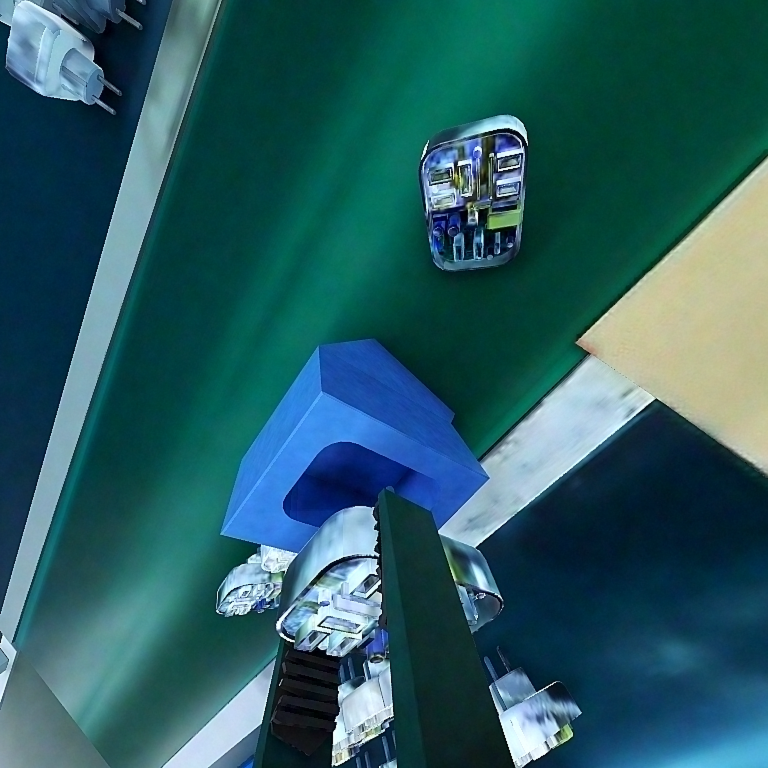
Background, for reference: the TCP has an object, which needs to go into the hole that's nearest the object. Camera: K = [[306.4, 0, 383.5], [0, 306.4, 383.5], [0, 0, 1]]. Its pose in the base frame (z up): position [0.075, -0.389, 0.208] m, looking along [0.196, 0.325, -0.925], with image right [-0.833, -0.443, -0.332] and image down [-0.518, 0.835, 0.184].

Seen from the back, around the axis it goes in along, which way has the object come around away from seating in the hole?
Counterclockwise
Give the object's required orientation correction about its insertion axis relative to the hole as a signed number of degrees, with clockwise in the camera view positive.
2°
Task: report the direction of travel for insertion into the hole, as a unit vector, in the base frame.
[0.58, 0.00, -0.82]
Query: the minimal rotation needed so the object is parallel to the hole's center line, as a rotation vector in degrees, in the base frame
[2, -4, 2]
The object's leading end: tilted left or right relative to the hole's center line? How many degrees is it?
right, 5 deg
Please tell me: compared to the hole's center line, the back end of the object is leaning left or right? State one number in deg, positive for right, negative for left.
-5
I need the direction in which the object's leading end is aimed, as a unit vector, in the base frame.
[0.51, -0.05, -0.86]
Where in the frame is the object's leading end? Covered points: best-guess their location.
(379, 498)
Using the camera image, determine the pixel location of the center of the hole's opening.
(367, 499)
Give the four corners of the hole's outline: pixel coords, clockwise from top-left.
(333, 432), (451, 487), (392, 549), (272, 513)
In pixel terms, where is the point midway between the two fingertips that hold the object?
(357, 556)
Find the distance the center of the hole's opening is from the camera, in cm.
18.2 cm
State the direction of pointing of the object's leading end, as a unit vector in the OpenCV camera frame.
[-0.12, -0.46, 0.88]
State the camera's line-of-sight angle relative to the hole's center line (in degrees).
48 deg
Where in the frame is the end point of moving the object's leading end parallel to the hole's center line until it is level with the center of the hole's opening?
(378, 497)
